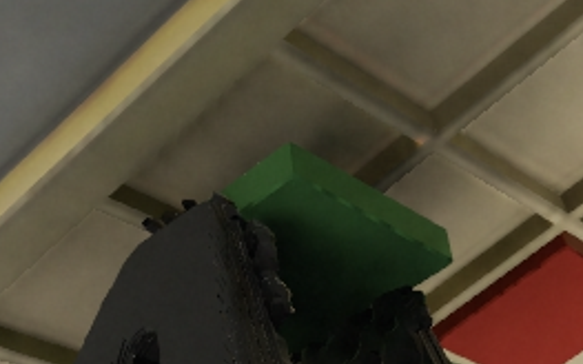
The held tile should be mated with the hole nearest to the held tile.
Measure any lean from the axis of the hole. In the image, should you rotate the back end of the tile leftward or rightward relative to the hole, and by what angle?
Rightward, 8°
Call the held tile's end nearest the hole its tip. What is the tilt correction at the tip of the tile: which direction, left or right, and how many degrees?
Left, 8°
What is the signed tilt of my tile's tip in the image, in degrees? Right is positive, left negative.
8°
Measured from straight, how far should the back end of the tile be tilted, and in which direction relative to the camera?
2°, toward the camera
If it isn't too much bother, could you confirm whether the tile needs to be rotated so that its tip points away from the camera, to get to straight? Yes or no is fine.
Yes
